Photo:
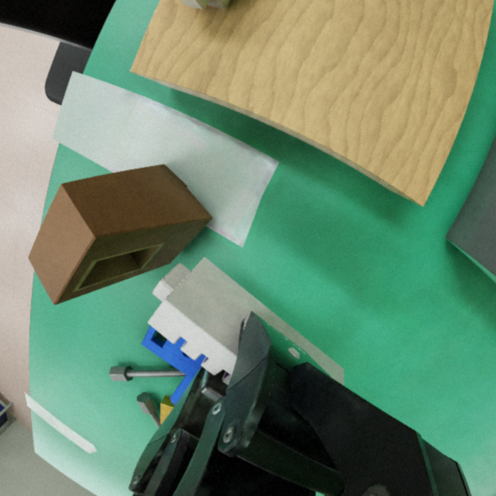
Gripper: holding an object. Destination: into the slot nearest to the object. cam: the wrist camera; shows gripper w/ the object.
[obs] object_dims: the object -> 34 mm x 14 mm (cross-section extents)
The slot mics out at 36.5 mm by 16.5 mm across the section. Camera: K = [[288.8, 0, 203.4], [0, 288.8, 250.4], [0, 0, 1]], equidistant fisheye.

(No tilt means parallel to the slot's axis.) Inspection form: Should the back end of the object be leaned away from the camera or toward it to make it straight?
The back end should be leaned 4.4° toward the camera.
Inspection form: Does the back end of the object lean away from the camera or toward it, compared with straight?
The back end leans 4.4° away from the camera.
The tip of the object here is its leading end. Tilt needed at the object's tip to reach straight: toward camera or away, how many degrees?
Away, 4.4°
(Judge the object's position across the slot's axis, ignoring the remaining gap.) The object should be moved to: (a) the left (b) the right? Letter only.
a
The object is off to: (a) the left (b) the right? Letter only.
b
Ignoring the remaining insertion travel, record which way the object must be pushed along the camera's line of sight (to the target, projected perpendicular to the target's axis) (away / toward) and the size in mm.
Away, 3.9 mm
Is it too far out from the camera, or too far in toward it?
Too far in toward the camera, 3.9 mm.
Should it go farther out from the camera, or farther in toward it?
Farther out from the camera, 3.9 mm.
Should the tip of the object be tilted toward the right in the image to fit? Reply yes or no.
yes
